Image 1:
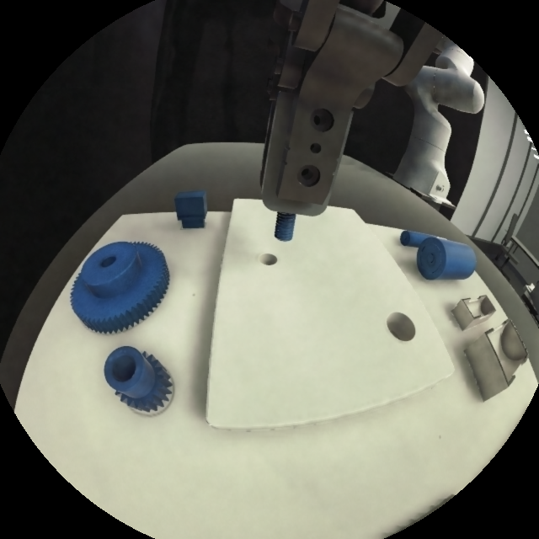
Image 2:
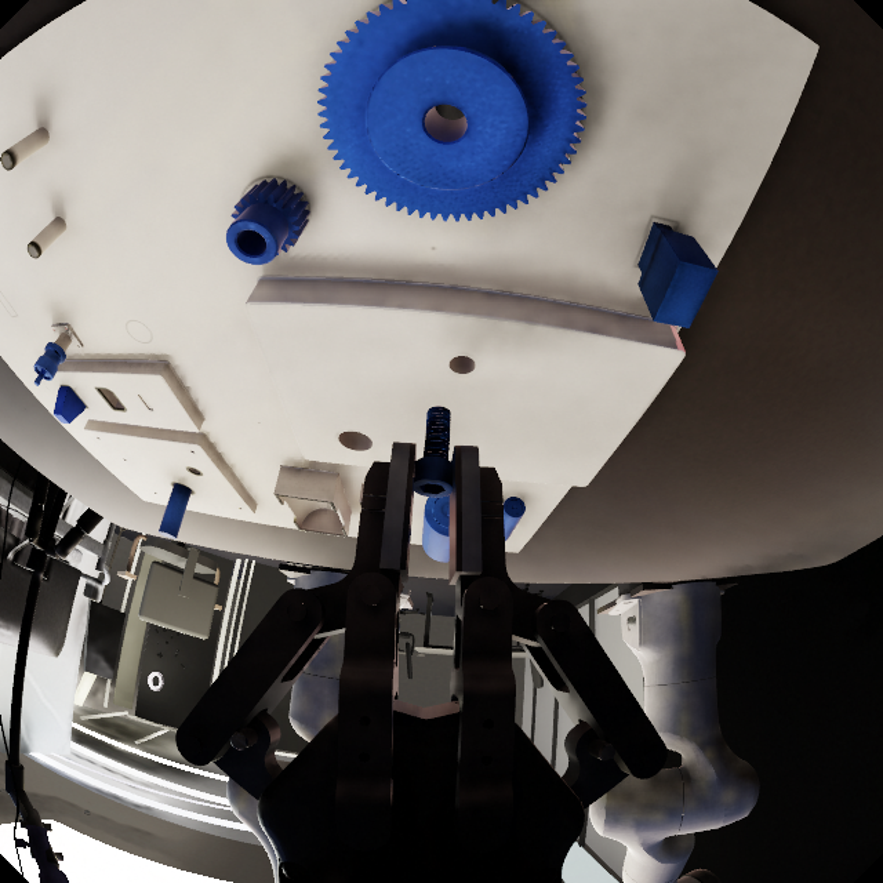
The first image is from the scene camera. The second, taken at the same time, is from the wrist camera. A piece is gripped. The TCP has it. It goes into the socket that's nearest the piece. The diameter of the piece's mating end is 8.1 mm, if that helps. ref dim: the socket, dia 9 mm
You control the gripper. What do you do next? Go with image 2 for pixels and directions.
Move the piece 6.6 mm right and 4.2 mm closer to the camera. Then slide it straight in.
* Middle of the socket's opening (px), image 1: (268, 258)
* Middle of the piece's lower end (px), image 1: (283, 237)
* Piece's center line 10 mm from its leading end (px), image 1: (286, 216)
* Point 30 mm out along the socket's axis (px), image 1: (274, 203)
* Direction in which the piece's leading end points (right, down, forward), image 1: [-0.09, 0.75, 0.66]
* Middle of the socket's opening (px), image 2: (462, 365)
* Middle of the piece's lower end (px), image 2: (438, 412)
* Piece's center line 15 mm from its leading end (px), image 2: (435, 451)
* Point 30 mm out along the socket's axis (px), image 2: (457, 438)
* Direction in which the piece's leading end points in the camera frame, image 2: [0.06, -0.84, 0.53]
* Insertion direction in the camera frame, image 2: [0.08, -0.85, 0.53]
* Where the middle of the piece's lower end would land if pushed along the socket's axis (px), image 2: (442, 371)
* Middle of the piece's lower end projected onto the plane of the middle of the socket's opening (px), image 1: (278, 267)
